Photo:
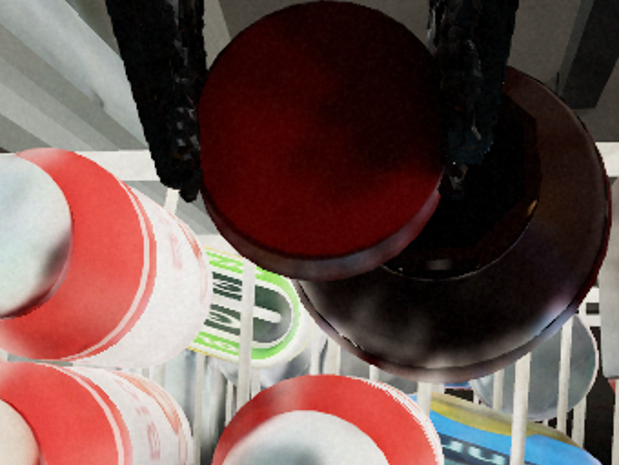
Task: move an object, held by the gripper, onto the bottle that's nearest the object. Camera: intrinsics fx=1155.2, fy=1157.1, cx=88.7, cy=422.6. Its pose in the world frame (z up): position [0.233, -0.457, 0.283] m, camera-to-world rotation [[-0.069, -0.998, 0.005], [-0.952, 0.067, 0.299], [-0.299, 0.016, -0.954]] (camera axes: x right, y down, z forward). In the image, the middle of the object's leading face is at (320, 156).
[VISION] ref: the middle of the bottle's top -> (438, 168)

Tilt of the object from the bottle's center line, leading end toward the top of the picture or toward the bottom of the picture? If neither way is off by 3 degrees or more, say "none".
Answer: none
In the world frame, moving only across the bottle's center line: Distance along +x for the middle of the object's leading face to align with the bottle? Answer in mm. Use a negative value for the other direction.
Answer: -2
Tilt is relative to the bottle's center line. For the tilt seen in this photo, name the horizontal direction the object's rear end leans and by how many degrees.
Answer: Right, 5°
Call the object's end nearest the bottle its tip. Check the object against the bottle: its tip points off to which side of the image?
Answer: Left
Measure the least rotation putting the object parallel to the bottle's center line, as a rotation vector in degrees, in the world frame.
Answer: [-5, 2, 0]
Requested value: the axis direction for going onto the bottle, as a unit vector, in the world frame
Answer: [0.00, 0.00, -1.00]
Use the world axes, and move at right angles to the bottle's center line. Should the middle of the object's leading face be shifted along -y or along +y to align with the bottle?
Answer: -y
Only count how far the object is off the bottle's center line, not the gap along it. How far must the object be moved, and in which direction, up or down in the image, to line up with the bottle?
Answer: 1 mm down
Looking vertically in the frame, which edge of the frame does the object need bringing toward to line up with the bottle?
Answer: The bottom edge
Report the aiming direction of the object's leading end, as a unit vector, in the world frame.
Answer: [0.03, 0.08, -1.00]
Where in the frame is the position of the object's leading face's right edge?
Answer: (450, 150)
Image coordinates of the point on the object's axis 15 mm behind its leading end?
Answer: (317, 131)
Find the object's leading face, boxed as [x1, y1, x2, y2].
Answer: [196, 31, 449, 281]
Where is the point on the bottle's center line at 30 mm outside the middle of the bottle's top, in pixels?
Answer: (435, 110)
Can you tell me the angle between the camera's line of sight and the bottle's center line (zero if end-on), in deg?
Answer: 11 degrees
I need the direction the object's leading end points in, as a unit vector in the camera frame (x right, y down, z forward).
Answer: [0.22, -0.04, 0.98]
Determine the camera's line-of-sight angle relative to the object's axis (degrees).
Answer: 11 degrees
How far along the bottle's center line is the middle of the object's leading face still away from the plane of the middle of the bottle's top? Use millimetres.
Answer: Unclear when looking along the axis: about 0 to 16 mm. A side view would settle it.
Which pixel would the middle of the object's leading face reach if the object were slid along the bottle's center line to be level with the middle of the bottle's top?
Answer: (324, 164)
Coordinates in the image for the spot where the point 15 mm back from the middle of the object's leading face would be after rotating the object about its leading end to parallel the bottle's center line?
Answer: (305, 129)
